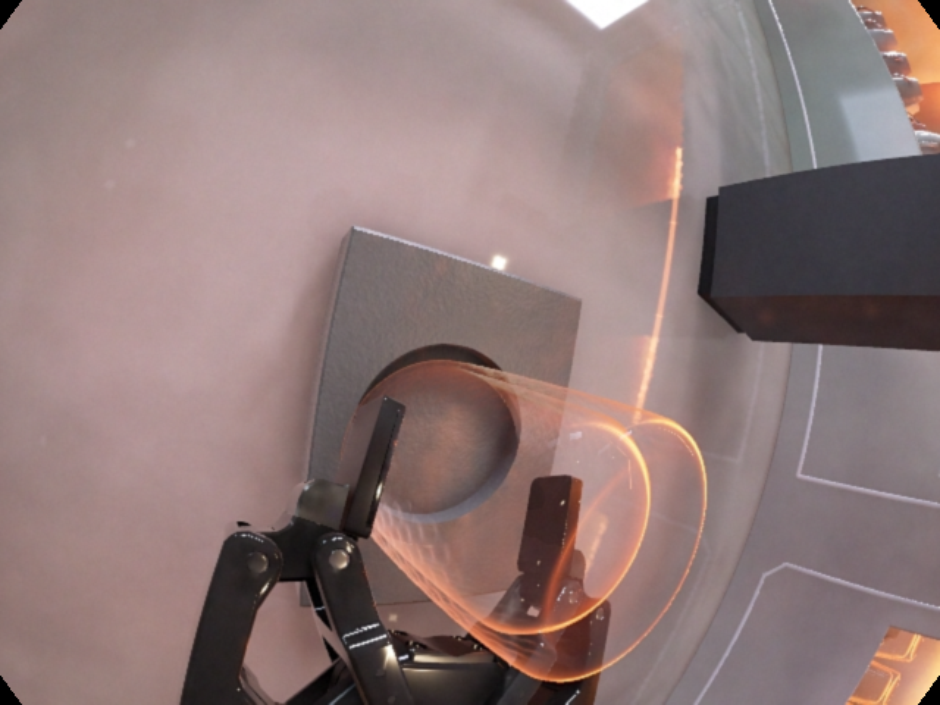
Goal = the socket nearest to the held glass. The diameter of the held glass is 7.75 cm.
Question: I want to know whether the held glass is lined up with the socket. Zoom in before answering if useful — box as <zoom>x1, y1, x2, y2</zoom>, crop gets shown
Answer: <zoom>240, 160, 770, 690</zoom>
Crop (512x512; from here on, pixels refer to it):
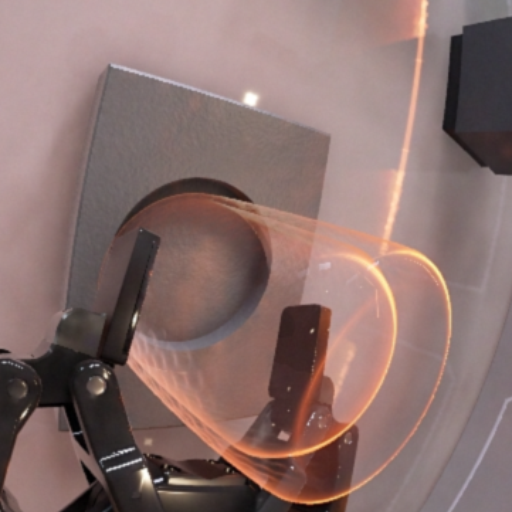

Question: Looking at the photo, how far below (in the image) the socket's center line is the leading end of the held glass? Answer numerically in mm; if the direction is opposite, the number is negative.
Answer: 4.3

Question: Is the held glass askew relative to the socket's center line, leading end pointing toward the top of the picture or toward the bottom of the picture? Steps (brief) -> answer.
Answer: Leading end at (192, 289)
50 mm back along its center line: (265, 331)
If it were straight, that would be at (263, 337)
The difference has a component of 6.3 px toward the top of the picture
At about 3.02 px/mm, that's 6.3 / 3.02 = 2.1 mm
Its back end leans asin(2.1 / 50) = 2° that way, so its leading end points toward the bottom of the picture
Answer: down

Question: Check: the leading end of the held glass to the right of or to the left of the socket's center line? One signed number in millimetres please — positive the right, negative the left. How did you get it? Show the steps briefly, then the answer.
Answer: Leading end at (192, 289), socket at (197, 268)
Gap along the axis ≈ 13.2 mm
Pushed straight in, it lands at (180, 280)
Its miss has a component of 17.5 px to the left
Scale that way ≈ 2.13 px/mm
Offset = 17.5 / 2.13 = 8.2 mm
Answer: -8.2

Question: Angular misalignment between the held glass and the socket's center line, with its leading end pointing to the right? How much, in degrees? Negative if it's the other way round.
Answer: -1

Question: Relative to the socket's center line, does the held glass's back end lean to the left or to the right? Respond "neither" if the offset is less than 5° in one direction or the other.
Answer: neither
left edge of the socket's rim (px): (107, 279)
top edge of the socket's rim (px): (196, 177)
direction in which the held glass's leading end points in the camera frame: [-0.49, -0.01, 0.87]
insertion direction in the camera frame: [-0.48, -0.05, 0.88]
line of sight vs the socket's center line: 29°
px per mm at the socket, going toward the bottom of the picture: 2.2
